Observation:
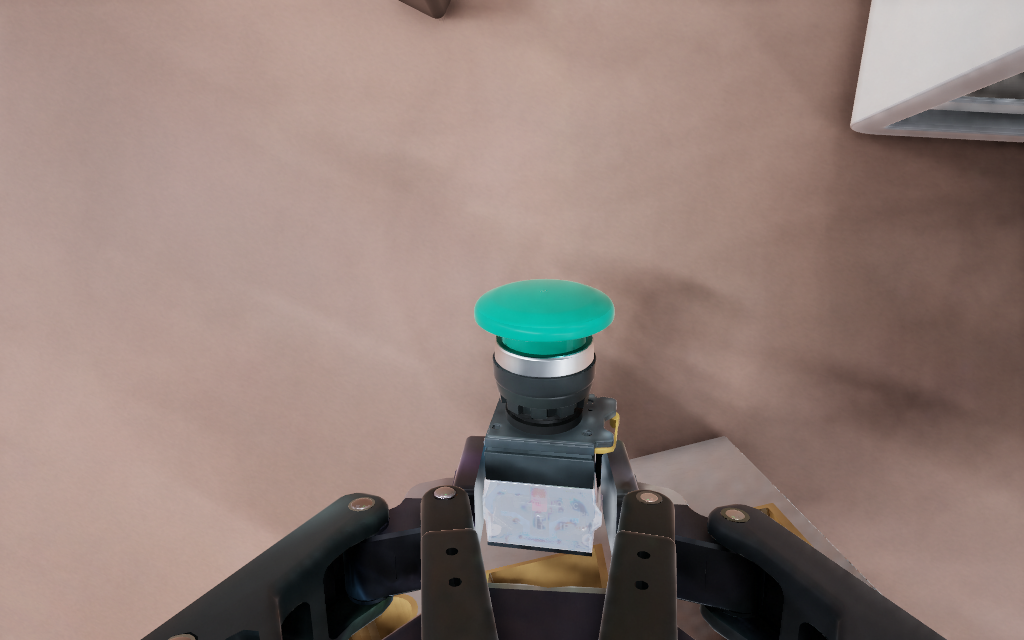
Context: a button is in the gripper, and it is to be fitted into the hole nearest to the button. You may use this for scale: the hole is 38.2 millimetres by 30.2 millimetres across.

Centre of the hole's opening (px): (541, 586)
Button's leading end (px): (544, 520)
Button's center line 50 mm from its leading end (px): (544, 387)
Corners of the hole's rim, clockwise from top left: (489, 573), (594, 548), (604, 603), (479, 631)
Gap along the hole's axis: 17.9 mm
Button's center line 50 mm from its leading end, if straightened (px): (502, 377)
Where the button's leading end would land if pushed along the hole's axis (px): (558, 570)
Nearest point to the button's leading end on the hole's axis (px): (526, 535)
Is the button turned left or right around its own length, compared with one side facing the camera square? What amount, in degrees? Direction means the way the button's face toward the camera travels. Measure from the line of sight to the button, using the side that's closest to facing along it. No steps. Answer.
Left, 6°
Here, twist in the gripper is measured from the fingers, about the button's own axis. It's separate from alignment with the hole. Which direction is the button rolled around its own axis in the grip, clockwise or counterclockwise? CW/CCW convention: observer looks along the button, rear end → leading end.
Clockwise
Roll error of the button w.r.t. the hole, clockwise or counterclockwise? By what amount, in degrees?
Clockwise, 9°
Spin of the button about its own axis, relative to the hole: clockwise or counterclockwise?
Clockwise
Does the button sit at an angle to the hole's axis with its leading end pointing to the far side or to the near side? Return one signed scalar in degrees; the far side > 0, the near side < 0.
18
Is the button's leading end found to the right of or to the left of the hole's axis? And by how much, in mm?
Right, 6.8 mm
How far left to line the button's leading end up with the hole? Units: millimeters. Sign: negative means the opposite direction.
6.8
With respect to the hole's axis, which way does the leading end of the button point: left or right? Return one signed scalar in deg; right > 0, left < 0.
-12
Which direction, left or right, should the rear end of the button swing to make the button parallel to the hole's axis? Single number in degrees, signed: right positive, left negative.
-12
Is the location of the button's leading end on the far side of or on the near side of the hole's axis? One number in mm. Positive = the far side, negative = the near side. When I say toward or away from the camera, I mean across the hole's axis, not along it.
6.0
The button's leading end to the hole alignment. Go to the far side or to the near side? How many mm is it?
Near side, 6.0 mm
